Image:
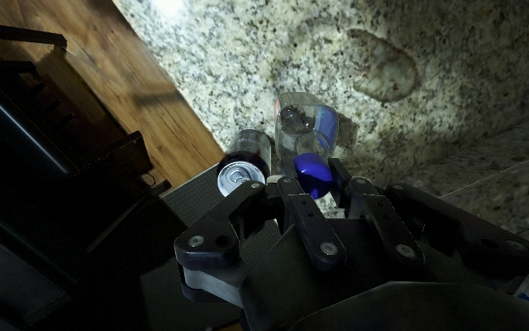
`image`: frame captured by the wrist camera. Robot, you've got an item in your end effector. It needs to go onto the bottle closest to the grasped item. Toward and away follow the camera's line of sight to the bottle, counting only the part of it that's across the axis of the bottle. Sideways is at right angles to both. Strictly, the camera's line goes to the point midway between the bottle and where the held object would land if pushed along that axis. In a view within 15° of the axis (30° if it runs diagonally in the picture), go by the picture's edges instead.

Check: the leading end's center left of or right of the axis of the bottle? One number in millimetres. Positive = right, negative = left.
-10.1
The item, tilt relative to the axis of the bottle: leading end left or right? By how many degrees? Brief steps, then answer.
Leading end at (307, 170)
20 mm back along its center line: (313, 184)
If it were straight, that would be at (311, 183)
The difference has a component of 0.5 px right
At about 1.46 px/mm, that's 0.5 / 1.46 = 0.3 mm
Its back end leans asin(0.3 / 20) = 1° that way, so its leading end points left
Answer: left, 1°
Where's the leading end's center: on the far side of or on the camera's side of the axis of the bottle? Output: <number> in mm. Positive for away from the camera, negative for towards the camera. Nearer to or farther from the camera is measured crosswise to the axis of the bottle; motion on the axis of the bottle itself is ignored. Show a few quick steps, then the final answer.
Leading end at (307, 170), bottle at (314, 152)
Gap along the axis ≈ 13.3 mm
Pushed straight on, it lands at (305, 163)
Its miss has a component of 6.8 px away from the camera
Scale that way ≈ 1.11 px/mm
Offset = 6.8 / 1.11 = 6.1 mm
Answer: 6.1
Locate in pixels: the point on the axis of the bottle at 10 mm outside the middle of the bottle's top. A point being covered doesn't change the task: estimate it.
(316, 157)
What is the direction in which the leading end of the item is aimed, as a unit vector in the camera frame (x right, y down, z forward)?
[-0.02, -0.48, 0.88]
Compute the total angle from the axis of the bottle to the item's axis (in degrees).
5°
